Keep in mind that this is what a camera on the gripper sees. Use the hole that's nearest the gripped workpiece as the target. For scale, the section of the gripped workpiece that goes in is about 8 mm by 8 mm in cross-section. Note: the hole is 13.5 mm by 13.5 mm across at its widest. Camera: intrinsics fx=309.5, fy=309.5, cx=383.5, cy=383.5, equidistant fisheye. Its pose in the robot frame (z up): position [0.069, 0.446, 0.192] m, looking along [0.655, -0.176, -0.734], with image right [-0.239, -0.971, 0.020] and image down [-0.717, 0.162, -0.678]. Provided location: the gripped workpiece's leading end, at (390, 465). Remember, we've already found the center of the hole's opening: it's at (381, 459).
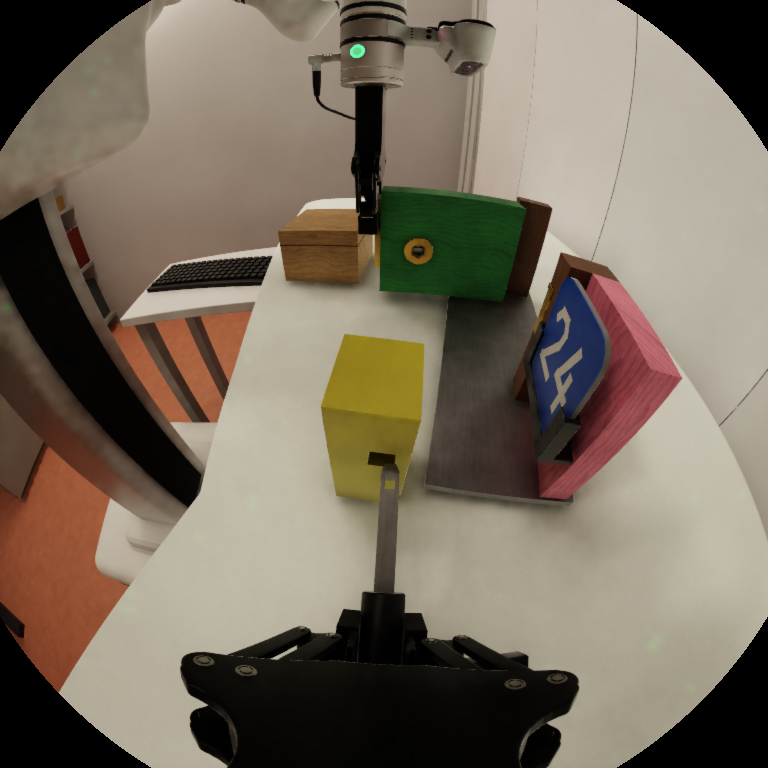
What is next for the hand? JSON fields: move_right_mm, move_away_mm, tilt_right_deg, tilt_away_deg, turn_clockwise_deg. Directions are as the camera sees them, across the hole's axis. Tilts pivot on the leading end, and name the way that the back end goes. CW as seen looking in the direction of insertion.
{"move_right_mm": -4.7, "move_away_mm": 6.2, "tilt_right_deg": -4, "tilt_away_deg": -7, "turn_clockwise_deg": 4}
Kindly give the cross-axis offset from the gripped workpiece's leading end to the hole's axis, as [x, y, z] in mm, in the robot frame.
[1.7, 4.6, -6.0]
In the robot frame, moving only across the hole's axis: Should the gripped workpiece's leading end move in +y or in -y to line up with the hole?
+y
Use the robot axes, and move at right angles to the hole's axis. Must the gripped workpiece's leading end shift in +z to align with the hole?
No
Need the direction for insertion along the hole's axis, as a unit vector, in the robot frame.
[0.94, -0.35, 0.00]
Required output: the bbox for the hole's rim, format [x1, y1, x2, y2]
[367, 451, 396, 467]
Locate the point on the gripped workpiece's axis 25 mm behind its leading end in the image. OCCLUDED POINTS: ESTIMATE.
(388, 518)
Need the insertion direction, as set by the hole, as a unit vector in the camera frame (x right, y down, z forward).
[0.12, -0.73, 0.68]
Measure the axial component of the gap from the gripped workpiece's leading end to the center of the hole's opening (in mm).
5.7
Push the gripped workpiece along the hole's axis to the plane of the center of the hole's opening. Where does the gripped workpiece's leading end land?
(391, 454)
